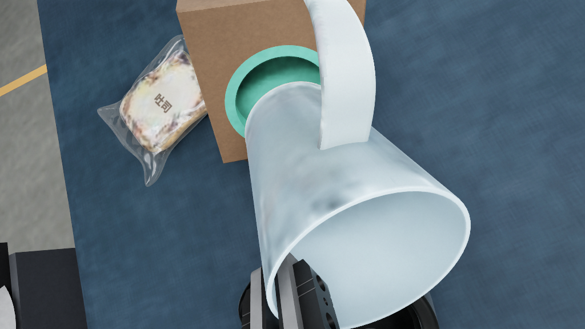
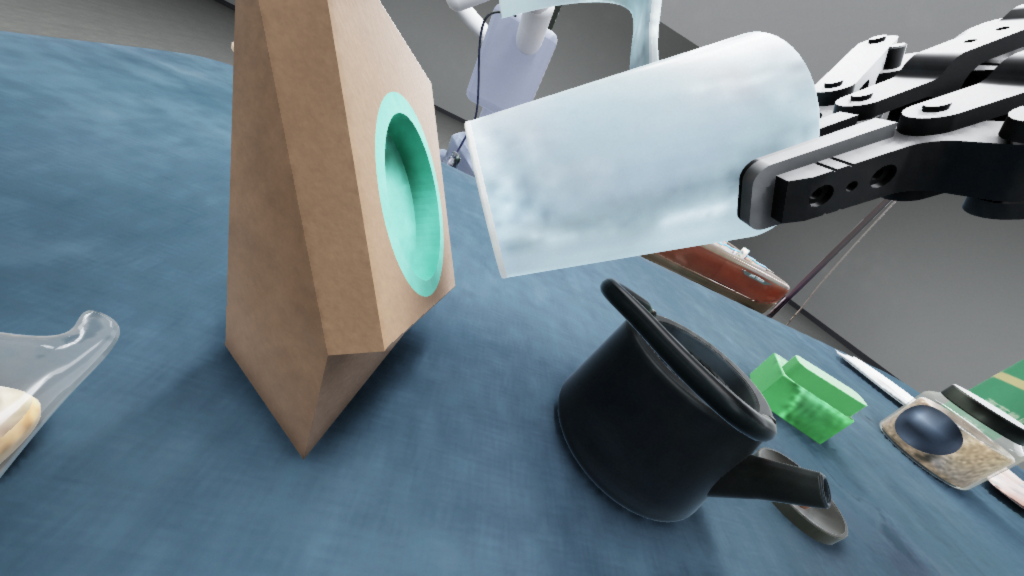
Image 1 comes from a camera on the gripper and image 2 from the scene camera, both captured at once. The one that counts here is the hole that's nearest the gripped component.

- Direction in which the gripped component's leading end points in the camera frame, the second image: [-0.97, 0.23, 0.00]
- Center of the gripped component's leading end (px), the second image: (484, 205)
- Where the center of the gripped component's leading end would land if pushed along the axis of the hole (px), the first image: (287, 106)
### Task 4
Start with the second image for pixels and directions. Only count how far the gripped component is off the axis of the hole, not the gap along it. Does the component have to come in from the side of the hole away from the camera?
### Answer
Yes
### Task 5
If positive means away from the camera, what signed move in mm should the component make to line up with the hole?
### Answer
-1.4 mm
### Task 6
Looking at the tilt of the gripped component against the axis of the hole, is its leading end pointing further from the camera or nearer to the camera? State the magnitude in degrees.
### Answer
Nearer, 4.3 degrees
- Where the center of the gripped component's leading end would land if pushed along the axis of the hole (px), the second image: (421, 210)
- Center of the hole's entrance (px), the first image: (284, 102)
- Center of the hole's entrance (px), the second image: (418, 201)
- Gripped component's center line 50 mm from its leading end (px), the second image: (602, 177)
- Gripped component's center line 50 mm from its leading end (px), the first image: (321, 178)
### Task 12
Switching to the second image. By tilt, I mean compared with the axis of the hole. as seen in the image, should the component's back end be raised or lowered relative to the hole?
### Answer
it should be lowered.
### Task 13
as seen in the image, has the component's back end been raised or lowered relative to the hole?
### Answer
it's been raised.
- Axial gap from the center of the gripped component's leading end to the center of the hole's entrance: 26.5 mm
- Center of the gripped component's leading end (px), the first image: (295, 130)
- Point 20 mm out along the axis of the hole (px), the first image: (290, 120)
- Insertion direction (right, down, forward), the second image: [-1.00, 0.08, 0.04]
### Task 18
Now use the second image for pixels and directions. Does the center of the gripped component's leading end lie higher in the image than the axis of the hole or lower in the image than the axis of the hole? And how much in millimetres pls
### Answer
Lower, 3.6 mm
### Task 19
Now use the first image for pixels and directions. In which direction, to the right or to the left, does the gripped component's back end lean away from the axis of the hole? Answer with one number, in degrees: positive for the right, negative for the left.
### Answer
5.1
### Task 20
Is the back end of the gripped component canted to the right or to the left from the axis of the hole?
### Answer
Right
